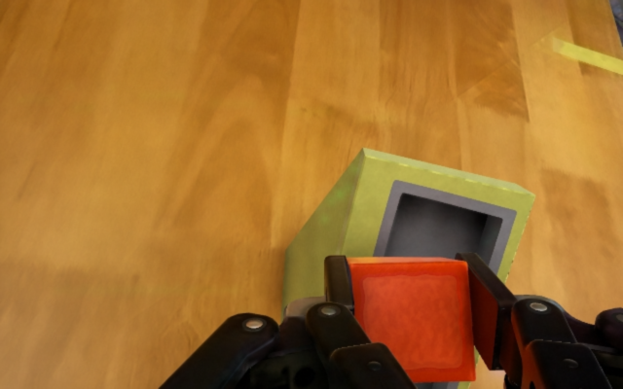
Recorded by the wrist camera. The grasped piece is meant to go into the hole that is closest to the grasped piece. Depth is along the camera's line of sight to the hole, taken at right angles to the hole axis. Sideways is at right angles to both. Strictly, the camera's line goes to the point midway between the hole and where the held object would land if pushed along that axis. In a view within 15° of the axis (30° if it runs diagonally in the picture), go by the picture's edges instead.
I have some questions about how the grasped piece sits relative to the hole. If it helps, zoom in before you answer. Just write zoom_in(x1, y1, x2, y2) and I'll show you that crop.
zoom_in(240, 9, 620, 389)
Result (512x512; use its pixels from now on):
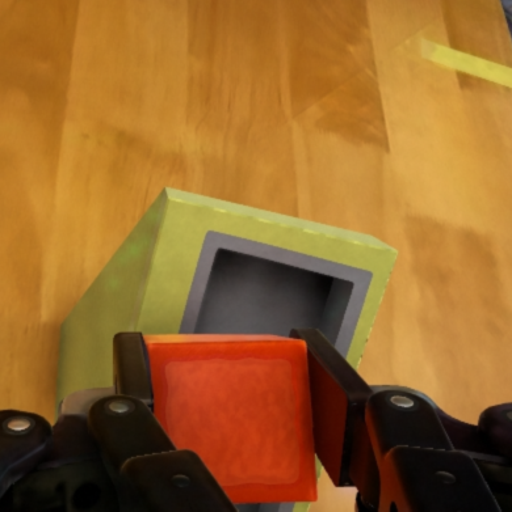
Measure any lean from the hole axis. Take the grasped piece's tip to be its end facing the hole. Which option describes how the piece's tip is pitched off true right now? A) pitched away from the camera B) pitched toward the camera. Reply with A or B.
A
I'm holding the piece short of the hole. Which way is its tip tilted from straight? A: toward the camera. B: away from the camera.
B
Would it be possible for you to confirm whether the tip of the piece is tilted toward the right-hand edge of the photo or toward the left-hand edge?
It is tilted toward the left-hand edge.
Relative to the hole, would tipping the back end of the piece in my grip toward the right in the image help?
No
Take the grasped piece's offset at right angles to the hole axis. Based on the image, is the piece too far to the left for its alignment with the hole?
Yes
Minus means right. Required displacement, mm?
-22.5 mm
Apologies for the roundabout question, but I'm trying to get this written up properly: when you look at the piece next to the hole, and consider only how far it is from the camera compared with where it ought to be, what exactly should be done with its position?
Move it closer to the camera
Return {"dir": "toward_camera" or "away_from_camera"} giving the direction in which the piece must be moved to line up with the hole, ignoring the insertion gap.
{"dir": "toward_camera"}
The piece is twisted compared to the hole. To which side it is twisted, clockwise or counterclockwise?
Counterclockwise
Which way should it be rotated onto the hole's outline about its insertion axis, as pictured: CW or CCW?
CW
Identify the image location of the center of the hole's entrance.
(266, 330)
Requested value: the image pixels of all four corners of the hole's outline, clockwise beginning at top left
(217, 247), (356, 280), (313, 409), (180, 377)
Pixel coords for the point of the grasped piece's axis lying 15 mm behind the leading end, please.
(219, 411)
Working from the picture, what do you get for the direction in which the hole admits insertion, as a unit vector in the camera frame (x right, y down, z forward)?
[0.07, -0.22, 0.97]
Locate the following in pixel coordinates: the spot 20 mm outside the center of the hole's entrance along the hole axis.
(280, 355)
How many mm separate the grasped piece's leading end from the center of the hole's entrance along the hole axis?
21.7 mm
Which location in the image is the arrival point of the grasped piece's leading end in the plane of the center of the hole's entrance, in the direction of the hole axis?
(200, 371)
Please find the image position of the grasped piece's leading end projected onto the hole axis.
(281, 357)
